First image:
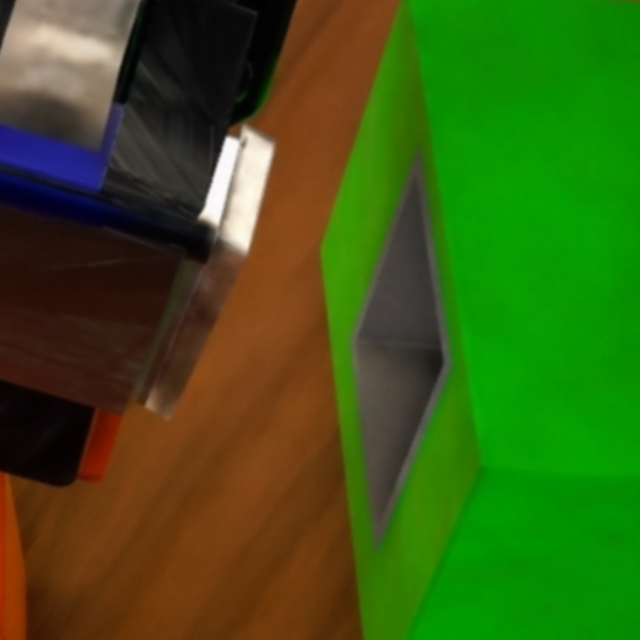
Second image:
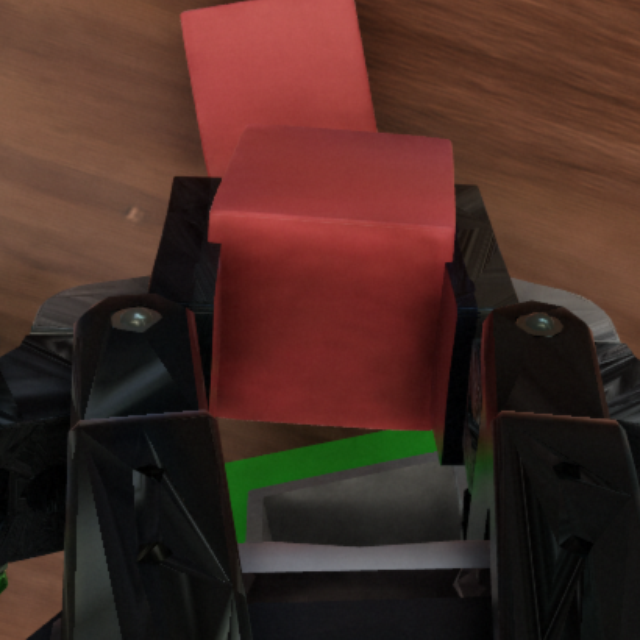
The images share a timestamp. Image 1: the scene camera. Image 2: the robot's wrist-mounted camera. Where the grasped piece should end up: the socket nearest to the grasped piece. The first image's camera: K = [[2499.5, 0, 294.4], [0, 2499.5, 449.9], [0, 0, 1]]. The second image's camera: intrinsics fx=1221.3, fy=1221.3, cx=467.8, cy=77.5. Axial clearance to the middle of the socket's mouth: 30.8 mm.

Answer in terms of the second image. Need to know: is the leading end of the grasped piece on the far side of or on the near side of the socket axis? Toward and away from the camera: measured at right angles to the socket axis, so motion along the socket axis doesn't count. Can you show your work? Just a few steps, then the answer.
The second image: leading end at (328, 362), socket at (364, 541)
The first image: leading end at (147, 322), socket at (396, 351)
Let g be the gap along the axis, d the offset away from the second image's camera, and s the offset to the right in the second image
s ≈ -0.2 mm
In the second image it looks 23.4 mm out along the axis: 0.79 g + 0.61 d = 23.4
In the first image it looks -1.0 mm across the axis (down is positive): 0.71 d - 0.71 s = -1.0
Solving: g = 30.9 mm, d = -1.6 mm
Answer: Near side
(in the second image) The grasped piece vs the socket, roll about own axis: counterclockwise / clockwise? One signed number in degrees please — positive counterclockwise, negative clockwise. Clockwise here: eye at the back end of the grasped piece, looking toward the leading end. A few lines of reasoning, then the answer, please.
Across its leading end, its midline runs from (220, 355) to (434, 370)
Matched to the socket, that would run from (219, 362) to (433, 363)
So it's rolled about 7° clockwise
Answer: -7
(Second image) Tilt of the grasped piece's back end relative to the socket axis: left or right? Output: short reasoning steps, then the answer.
Leading end at (328, 362)
20 mm back along its center line: (337, 229)
If it were straight, that would be at (302, 229)
The difference has a component of 34.4 px right
At about 7.71 px/mm, that's 34.4 / 7.71 = 4.5 mm
Its back end leans asin(4.5 / 20) = 13° that way, so its leading end points left
Answer: Right
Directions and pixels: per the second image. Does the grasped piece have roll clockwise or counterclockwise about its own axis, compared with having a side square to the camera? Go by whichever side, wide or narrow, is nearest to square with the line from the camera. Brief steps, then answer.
Across its leading end, its midline runs from (220, 355) to (434, 370)
Square to the camera, that would run from (219, 357) to (434, 367)
So it's rolled about 3° clockwise
Answer: Clockwise
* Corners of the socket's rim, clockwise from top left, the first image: (415, 171), (444, 363), (378, 528), (355, 341)
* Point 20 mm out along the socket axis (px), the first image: (234, 338)
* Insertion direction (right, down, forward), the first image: [0.97, 0.07, 0.21]
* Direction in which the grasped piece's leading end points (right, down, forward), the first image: [0.96, 0.27, 0.09]
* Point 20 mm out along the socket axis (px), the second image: (341, 423)
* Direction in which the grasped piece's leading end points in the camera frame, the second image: [-0.09, 0.95, 0.31]
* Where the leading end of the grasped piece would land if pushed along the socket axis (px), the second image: (364, 549)
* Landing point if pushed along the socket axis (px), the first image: (400, 343)
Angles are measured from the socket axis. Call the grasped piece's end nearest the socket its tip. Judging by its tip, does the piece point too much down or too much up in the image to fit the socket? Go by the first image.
down
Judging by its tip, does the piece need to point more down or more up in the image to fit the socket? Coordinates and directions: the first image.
up
